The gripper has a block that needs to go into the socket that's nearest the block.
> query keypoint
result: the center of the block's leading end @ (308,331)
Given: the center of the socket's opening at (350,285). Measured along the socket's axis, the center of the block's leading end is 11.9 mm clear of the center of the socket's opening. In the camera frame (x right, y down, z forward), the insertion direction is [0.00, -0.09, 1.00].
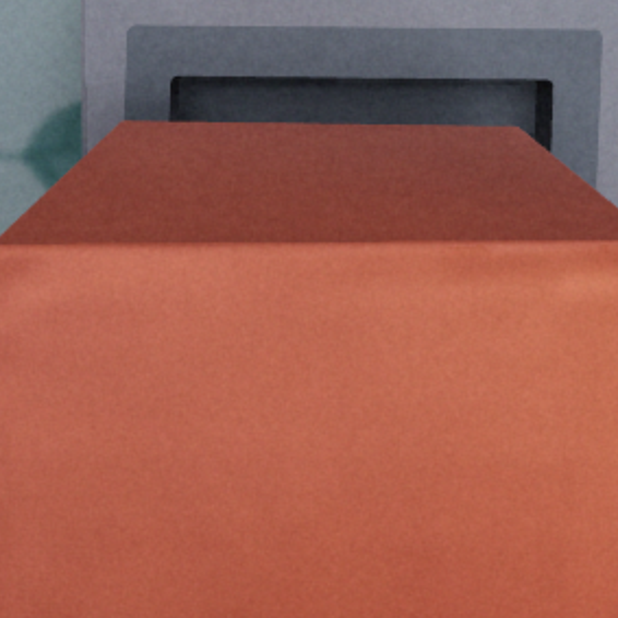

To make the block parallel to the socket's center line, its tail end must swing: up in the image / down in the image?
up
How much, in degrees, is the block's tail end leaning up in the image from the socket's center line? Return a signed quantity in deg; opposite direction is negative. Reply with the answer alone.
-7
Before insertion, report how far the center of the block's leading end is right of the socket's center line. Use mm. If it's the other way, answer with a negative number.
-7.8
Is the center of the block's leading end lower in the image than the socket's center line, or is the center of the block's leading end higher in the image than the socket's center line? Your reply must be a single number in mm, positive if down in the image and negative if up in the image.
5.2
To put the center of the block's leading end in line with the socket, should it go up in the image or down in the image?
up
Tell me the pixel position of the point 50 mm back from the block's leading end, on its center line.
(308,494)
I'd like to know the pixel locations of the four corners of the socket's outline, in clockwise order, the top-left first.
(157,75), (553,79), (539,488), (158,483)
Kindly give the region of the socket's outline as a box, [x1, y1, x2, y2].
[157, 75, 553, 488]
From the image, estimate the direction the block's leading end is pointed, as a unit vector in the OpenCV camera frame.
[0.01, -0.21, 0.98]
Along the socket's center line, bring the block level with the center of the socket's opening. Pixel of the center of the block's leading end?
(307,314)
